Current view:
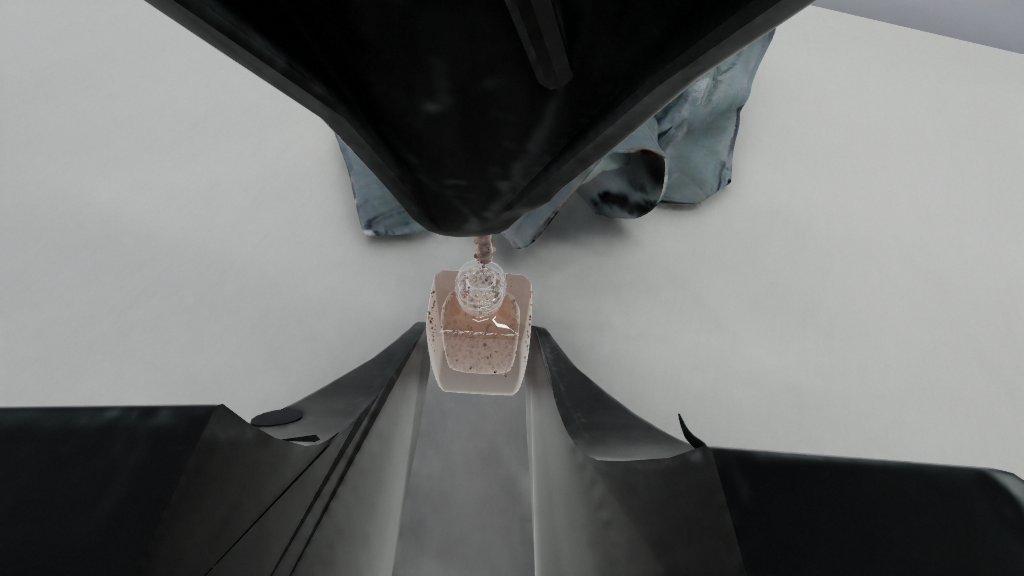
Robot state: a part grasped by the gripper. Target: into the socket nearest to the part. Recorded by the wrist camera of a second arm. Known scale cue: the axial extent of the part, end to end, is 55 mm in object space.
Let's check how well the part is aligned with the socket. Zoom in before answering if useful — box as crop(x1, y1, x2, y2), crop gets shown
crop(440, 190, 550, 300)
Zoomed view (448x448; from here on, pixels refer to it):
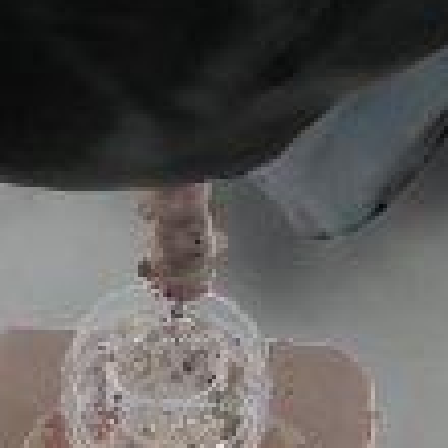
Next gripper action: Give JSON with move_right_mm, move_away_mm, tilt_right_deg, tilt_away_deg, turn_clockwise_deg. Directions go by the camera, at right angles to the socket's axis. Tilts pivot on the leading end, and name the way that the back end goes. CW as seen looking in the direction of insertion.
{"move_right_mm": -0.6, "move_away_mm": -0.5, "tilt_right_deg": 4, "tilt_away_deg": 10, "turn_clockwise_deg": 0}
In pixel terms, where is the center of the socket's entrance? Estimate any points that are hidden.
(166, 351)
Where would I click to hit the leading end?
(179, 278)
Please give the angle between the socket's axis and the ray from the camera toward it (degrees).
36 deg
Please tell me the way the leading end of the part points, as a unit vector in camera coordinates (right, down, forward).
[-0.01, 0.42, 0.91]
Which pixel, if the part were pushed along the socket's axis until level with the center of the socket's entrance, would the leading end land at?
(176, 344)
